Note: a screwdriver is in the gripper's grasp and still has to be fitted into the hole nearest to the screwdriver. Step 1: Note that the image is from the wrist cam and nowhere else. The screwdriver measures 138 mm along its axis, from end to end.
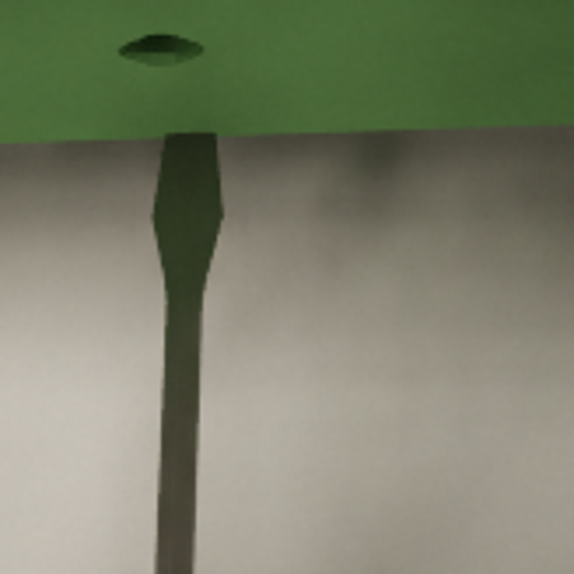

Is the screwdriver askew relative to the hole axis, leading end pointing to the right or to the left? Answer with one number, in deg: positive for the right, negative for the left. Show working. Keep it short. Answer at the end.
Leading end at (190, 134)
30 mm back along its center line: (178, 465)
If it were straight, that would be at (170, 461)
The difference has a component of 8.2 px to the right
At about 13.83 px/mm, that's 8.2 / 13.83 = 0.6 mm
Its back end leans asin(0.6 / 30) = 1° that way, so its leading end points to the left
=> -1
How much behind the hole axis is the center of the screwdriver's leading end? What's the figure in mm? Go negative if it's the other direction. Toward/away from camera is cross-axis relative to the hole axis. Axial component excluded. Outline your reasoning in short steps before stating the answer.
Leading end at (190, 134), hole at (161, 50)
Gap along the axis ≈ 1.9 mm
Pushed straight in, it lands at (191, 114)
Its miss has a component of 62.2 px away from the viewer
Scale that way ≈ 8.72 px/mm
Offset = 62.2 / 8.72 = 7.1 mm
=> 7.1
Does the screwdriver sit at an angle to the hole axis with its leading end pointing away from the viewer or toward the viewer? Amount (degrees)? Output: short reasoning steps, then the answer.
Leading end at (190, 134)
30 mm back along its center line: (178, 465)
If it were straight, that would be at (170, 461)
The difference has a component of 4.4 px away from the viewer
At about 6.9 px/mm, that's 4.4 / 6.9 = 0.6 mm
Its back end leans asin(0.6 / 30) = 1° that way, so its leading end points toward the viewer
=> 1° toward
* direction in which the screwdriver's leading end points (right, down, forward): [0.04, -0.90, 0.43]
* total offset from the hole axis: 7.6 mm
